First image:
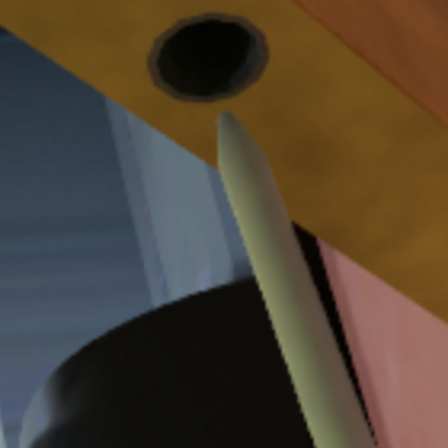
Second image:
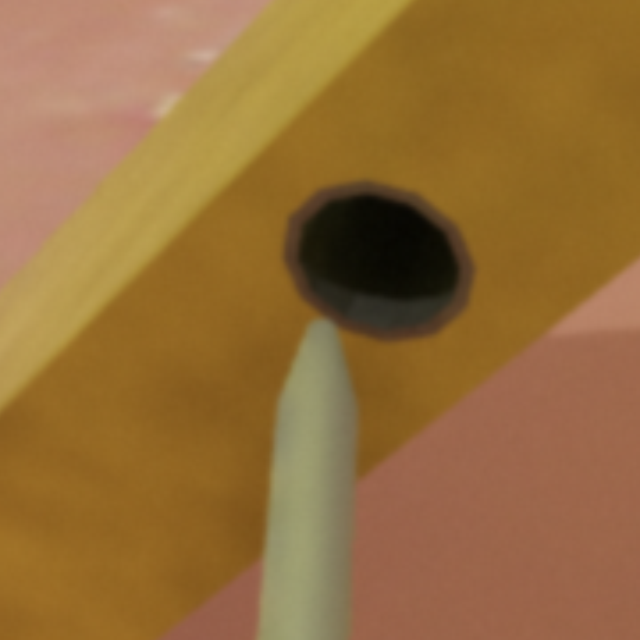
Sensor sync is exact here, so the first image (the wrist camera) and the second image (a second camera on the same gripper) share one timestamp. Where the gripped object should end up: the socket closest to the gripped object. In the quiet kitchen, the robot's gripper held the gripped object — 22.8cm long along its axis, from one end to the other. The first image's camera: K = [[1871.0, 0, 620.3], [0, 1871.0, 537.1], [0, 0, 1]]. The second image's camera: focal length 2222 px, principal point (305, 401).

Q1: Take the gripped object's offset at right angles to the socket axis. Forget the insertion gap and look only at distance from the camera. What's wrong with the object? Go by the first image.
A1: Too far from the camera.
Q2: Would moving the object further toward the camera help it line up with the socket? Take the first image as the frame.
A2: Yes
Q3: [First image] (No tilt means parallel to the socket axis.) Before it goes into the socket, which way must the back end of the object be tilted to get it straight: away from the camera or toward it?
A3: The back end must be tilted 13.2° away from the camera.
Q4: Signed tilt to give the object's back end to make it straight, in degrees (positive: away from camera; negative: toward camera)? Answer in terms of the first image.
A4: +13.2°
